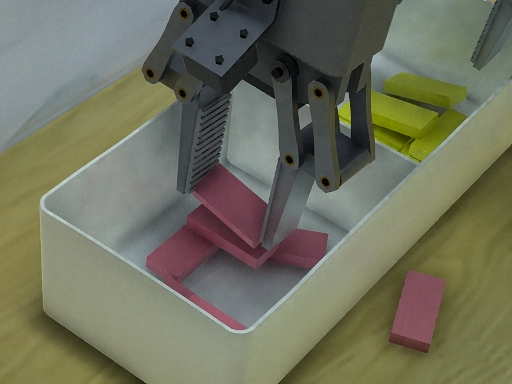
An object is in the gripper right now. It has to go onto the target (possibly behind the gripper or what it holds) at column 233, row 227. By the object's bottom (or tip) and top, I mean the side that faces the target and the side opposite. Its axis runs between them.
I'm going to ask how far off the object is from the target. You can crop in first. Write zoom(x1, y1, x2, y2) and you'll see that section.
zoom(160, 120, 320, 280)
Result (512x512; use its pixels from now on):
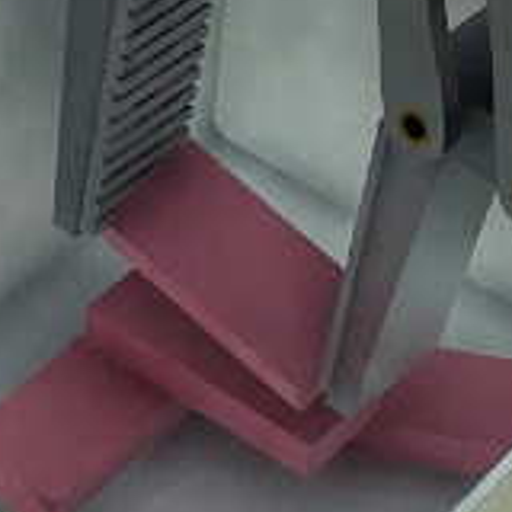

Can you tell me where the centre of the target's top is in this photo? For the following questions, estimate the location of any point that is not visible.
(235,342)

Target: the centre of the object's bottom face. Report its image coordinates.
(246,284)

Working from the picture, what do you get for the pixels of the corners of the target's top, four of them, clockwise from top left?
(83,306), (162,241), (388,379), (311,448)

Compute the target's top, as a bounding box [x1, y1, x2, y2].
[83, 241, 388, 448]

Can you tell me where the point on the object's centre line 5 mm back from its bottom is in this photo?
(243,268)

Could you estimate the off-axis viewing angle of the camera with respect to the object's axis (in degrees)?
31.2

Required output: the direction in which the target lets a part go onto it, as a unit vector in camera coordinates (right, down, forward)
[-0.11, 0.72, 0.68]

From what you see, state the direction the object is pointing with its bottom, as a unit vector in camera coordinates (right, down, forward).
[0.08, 0.52, 0.85]

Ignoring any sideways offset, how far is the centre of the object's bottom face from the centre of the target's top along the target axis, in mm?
13.2 mm

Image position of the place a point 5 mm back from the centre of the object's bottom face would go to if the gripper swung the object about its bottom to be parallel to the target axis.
(249,262)

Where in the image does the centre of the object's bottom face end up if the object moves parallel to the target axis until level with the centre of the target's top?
(237,344)

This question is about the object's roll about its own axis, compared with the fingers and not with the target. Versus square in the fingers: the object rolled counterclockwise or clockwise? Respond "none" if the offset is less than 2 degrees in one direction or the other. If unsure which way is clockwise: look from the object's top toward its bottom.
Clockwise

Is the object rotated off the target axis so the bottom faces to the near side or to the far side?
Far side

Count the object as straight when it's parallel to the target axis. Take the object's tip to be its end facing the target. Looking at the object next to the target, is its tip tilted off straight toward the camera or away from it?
Its tip is tilted off away from the camera.

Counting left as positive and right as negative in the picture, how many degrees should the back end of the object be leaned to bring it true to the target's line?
-9.3°

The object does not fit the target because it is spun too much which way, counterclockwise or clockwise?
clockwise

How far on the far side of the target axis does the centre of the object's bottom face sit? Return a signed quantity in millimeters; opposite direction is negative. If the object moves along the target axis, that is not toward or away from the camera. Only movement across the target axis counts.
-0.2
